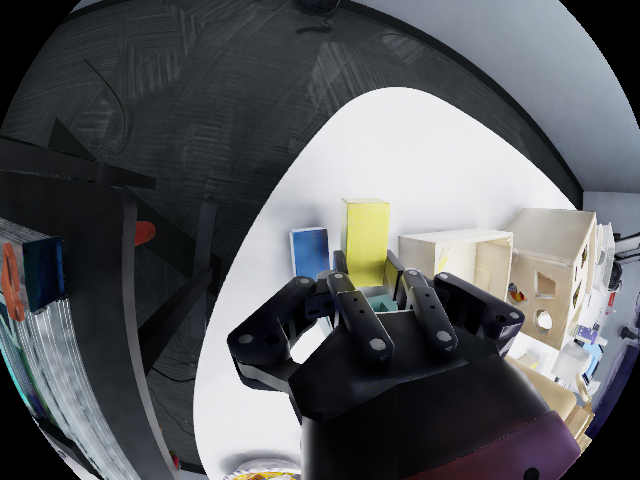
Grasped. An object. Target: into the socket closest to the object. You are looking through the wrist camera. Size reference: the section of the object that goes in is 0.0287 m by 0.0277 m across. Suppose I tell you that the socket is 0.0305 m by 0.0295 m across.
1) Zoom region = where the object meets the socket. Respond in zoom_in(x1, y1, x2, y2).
zoom_in(260, 160, 460, 360)
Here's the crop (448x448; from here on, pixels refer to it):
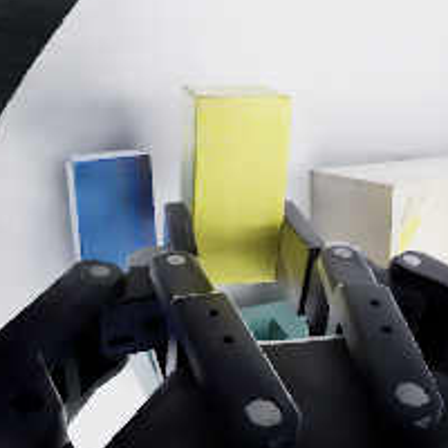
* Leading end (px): (224, 266)
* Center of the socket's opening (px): (253, 344)
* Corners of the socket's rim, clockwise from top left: (202, 330), (272, 316), (306, 359), (230, 378)
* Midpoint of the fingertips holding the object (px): (227, 226)
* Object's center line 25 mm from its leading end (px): (228, 196)
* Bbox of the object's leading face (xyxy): [177, 247, 276, 287]
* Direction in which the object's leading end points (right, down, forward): [0.01, 0.96, 0.30]
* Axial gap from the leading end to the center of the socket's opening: 36.2 mm
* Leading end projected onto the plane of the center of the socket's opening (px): (218, 348)
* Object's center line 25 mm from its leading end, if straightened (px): (228, 198)
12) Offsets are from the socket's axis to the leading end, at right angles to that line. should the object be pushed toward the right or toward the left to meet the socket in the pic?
toward the right
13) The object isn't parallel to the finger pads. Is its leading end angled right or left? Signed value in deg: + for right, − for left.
0
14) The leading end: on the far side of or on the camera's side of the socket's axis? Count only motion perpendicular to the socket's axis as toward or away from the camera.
Camera's side
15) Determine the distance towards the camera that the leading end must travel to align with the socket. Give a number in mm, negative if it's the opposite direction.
-4.0
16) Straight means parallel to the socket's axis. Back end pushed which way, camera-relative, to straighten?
Toward the camera.
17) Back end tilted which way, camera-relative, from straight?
Away from the camera.
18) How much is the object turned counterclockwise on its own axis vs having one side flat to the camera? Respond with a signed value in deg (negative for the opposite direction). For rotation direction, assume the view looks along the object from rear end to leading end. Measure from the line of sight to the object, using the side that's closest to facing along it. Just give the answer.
+14
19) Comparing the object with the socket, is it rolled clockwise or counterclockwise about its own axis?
Clockwise
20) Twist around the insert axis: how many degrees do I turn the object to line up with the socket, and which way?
10°, counterclockwise
